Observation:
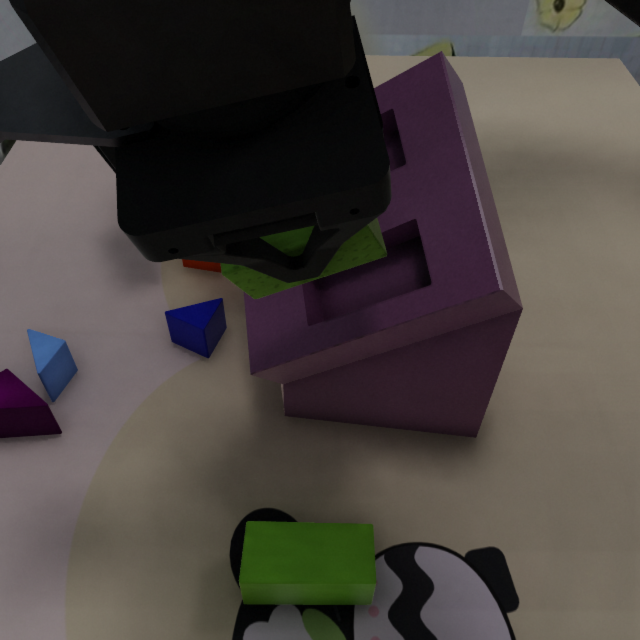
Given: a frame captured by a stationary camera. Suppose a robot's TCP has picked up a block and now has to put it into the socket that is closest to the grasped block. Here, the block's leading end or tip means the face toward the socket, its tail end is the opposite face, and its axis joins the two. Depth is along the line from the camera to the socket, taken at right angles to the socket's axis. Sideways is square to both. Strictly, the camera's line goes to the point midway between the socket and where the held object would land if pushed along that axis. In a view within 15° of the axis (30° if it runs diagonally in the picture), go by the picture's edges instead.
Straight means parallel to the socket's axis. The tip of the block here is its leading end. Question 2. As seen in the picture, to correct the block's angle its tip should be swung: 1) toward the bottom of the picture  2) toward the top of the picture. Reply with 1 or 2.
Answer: 2

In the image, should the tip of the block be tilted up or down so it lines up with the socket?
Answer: up

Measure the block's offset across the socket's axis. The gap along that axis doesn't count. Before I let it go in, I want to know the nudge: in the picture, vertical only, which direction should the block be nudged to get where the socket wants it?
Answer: Up

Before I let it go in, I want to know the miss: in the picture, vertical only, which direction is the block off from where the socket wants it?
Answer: Down

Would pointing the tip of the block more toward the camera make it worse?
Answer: No

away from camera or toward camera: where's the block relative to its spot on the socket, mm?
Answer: toward camera, 1.9 mm

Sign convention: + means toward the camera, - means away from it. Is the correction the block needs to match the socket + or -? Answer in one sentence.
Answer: The correction is -.

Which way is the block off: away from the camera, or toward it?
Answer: toward

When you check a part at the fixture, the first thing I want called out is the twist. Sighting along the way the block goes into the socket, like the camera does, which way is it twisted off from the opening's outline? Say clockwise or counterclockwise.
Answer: counterclockwise
